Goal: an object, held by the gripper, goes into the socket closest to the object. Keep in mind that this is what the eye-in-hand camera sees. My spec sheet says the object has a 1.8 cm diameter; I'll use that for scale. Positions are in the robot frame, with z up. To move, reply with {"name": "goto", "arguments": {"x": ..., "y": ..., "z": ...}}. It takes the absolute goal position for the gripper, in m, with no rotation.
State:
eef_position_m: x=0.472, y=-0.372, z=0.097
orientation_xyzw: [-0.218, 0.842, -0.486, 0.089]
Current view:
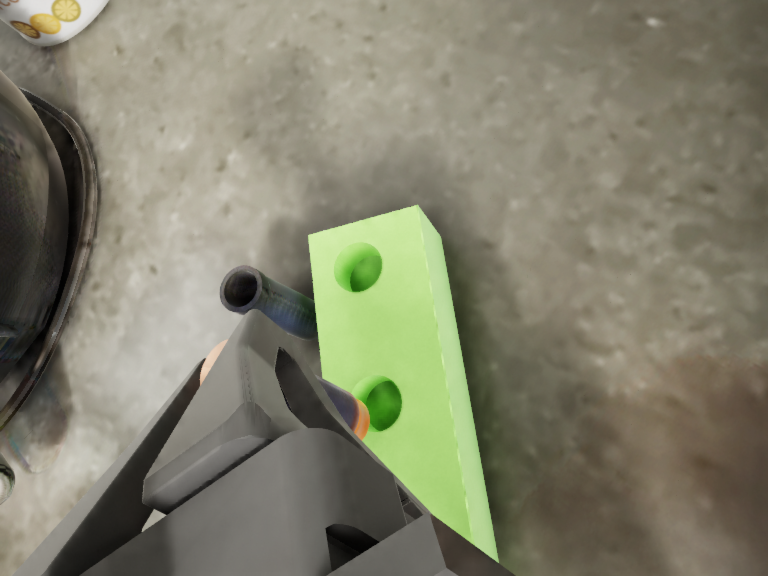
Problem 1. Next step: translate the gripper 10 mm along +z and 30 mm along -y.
{"name": "goto", "arguments": {"x": 0.472, "y": -0.402, "z": 0.107}}
